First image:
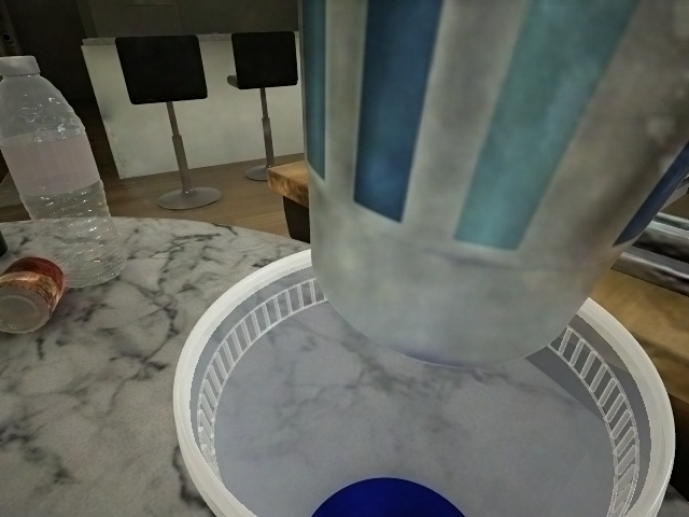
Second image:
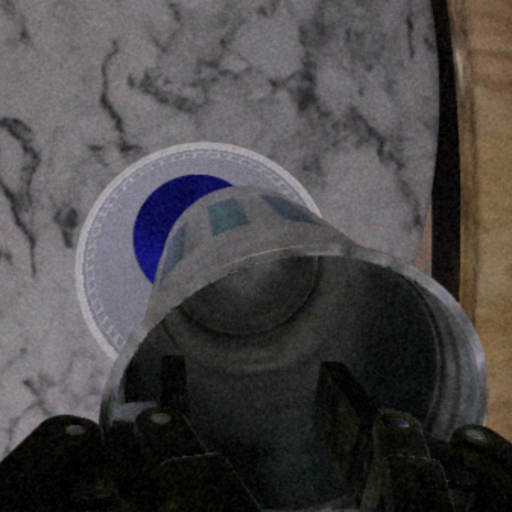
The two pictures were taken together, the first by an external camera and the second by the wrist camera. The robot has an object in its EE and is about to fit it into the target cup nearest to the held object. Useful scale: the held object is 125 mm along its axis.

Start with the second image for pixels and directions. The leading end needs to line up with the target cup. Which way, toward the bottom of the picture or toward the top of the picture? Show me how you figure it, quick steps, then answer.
Leading end at x=243, y=261, target cup at x=205, y=274
Gap along the axis ≈ 8.8 mm
Pushed straight in, it lands at x=240, y=258
Its miss has a component of 17.0 px toward the top of the picture
Scale that way ≈ 2.25 px/mm
Offset = 17.0 / 2.25 = 7.6 mm
So: Down
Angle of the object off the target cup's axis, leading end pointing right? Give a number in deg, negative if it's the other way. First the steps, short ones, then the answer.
Leading end at x=243, y=261
50 mm back along its center line: x=261, y=312
If it were straight, that would be at x=258, y=285
The difference has a component of 4.0 px right
At about 2.89 px/mm, that's 4.0 / 2.89 = 1.4 mm
Its tail end leans asin(1.4 / 50) = 2° that way, so its leading end points left
So: -2
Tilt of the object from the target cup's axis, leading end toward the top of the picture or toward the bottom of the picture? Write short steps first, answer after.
Leading end at x=243, y=261
50 mm back along its center line: x=261, y=312
If it were straight, that would be at x=258, y=285
The difference has a component of 27.4 px toward the bottom of the picture
At about 2.87 px/mm, that's 27.4 / 2.87 = 9.5 mm
Its tail end leans asin(9.5 / 50) = 11° that way, so its leading end points toward the top of the picture
So: Up
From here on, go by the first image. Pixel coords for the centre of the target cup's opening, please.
x=406, y=334
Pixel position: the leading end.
x=431, y=276
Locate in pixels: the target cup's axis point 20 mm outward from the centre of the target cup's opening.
x=410, y=268
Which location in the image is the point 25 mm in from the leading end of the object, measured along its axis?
x=454, y=198
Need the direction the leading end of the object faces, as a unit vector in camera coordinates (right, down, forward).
[-0.10, 0.79, 0.60]
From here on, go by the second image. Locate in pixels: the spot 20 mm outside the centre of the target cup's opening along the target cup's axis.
x=208, y=283
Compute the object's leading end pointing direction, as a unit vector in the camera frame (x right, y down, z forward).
[0.02, -0.49, 0.87]
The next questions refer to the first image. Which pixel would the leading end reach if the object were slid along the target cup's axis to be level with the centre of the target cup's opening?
x=429, y=301
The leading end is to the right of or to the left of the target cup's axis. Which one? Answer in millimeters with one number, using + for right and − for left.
5.6
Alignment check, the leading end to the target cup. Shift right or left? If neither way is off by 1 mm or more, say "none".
Left
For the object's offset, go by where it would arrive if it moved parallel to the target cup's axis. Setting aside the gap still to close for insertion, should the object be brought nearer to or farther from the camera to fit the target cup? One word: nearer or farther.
nearer
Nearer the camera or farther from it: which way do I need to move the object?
Nearer the camera.
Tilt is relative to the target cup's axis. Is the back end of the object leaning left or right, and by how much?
Right, 9°
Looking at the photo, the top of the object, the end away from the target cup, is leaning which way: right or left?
right
